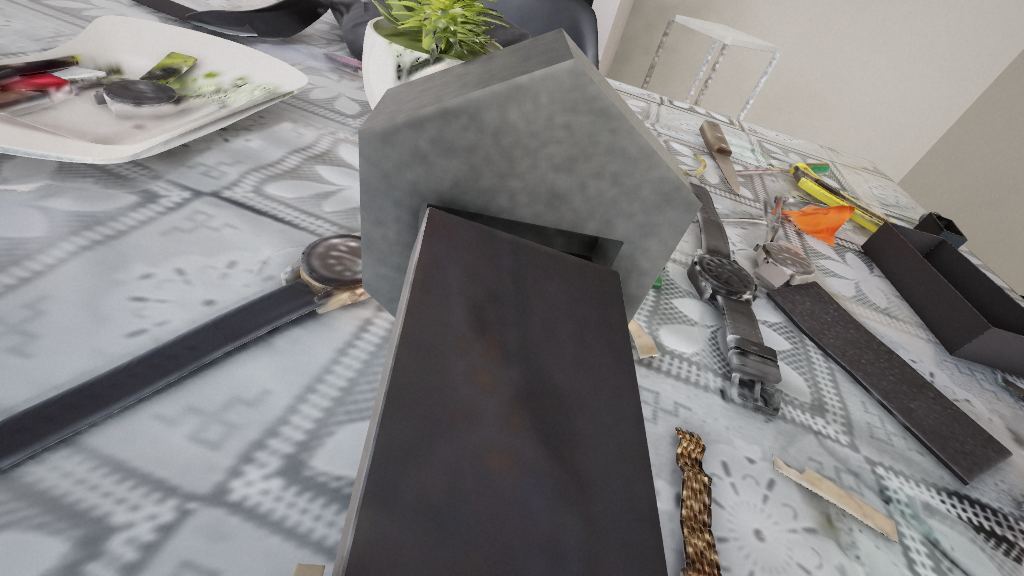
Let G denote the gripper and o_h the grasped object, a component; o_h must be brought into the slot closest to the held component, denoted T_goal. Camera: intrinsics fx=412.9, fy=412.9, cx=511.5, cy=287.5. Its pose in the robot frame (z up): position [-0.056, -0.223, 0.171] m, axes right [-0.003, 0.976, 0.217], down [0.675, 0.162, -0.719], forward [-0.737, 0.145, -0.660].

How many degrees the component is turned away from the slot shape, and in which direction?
11° clockwise

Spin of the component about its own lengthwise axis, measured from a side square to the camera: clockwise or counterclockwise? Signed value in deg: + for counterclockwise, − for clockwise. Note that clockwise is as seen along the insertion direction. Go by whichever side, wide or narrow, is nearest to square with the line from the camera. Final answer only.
-22

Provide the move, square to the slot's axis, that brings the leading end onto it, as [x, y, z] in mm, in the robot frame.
[0.0, 0.3, 0.3]

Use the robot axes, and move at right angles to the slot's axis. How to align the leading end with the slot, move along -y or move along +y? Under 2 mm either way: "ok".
ok

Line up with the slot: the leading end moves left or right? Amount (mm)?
0.3 mm right

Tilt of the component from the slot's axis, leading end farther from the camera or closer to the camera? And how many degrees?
10° closer

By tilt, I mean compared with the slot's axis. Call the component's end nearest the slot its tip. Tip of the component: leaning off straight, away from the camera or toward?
Toward

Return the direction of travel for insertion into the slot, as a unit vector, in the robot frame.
[-1.00, 0.00, 0.00]

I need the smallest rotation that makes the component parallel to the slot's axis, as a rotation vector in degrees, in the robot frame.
[0, -11, 0]

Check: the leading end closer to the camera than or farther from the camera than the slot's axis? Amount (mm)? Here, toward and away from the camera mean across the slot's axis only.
0.2 mm farther

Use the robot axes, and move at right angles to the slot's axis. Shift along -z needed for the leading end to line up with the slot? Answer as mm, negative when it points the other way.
-0.3

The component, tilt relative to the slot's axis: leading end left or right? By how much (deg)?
3° right

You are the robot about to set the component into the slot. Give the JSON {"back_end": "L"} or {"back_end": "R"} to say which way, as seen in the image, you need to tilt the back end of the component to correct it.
{"back_end": "R"}
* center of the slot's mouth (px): (517, 250)
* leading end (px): (517, 260)
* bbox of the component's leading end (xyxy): [411, 204, 620, 304]
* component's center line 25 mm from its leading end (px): (513, 325)
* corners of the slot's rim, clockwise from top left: (420, 202), (624, 241), (599, 291), (415, 260)
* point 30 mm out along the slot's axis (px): (518, 314)
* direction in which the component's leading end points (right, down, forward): [0.05, -0.80, 0.60]
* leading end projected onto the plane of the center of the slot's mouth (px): (516, 251)
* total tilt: 11°
